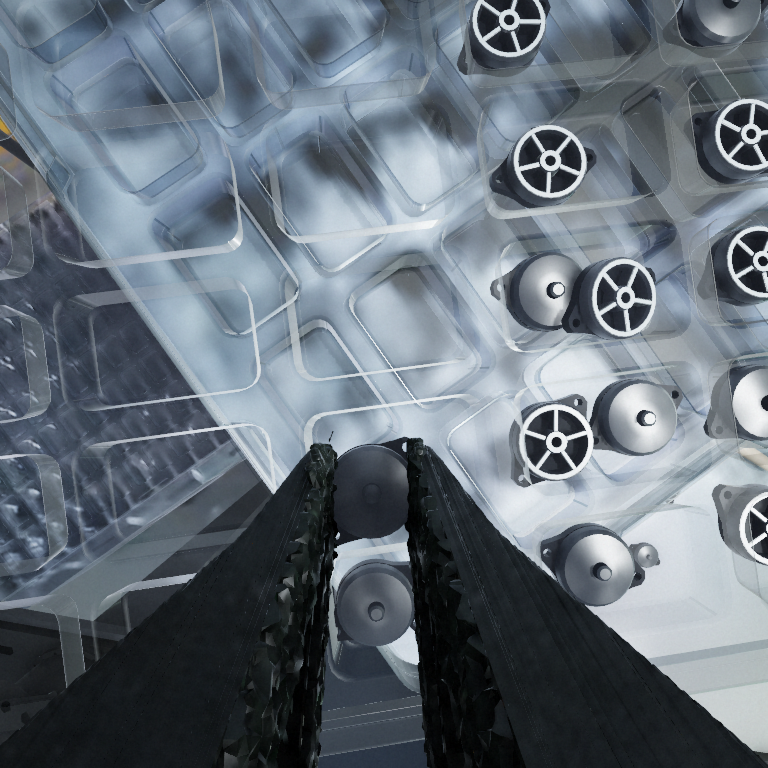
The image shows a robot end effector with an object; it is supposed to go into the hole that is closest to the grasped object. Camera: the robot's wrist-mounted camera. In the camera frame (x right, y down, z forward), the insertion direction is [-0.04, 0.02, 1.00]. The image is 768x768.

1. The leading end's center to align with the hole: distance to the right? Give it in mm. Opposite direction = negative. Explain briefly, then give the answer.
Leading end at (371, 489), hole at (400, 460)
Gap along the axis ≈ 6.6 mm
Pushed straight in, it lands at (370, 483)
Its miss has a component of 29.4 px to the left
Scale that way ≈ 4.45 px/mm
Offset = 29.4 / 4.45 = 6.6 mm
=> 6.6
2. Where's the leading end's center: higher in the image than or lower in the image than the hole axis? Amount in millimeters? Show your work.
Leading end at (371, 489), hole at (400, 460)
Gap along the axis ≈ 6.6 mm
Pushed straight in, it lands at (370, 483)
Its miss has a component of 22.6 px toward the bottom of the picture
Scale that way ≈ 4.47 px/mm
Offset = 22.6 / 4.47 = 5.1 mm
=> 5.1 mm lower
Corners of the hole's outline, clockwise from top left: (299, 414), (483, 389), (499, 506), (314, 533)
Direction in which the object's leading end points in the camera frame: [-0.04, 0.10, 0.99]
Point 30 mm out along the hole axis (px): (413, 485)
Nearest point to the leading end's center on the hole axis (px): (402, 465)
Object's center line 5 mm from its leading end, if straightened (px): (371, 494)
